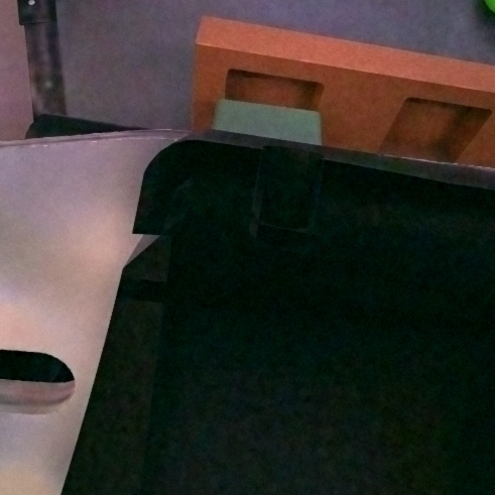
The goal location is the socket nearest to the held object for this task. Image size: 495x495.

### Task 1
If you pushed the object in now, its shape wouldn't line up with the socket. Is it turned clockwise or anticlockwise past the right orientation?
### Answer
It's turned anticlockwise past it.

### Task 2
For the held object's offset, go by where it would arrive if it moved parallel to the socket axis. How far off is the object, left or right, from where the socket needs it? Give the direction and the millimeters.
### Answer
1.8 mm left

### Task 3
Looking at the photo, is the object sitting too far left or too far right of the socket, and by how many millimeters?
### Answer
Too far left, 1.8 mm

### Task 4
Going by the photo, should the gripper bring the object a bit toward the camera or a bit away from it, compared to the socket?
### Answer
A bit away from the camera, 2.0 mm.

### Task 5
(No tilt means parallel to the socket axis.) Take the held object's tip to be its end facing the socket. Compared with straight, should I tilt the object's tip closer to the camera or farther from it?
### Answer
Farther from the camera.

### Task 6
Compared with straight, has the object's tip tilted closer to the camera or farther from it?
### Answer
Closer to the camera.
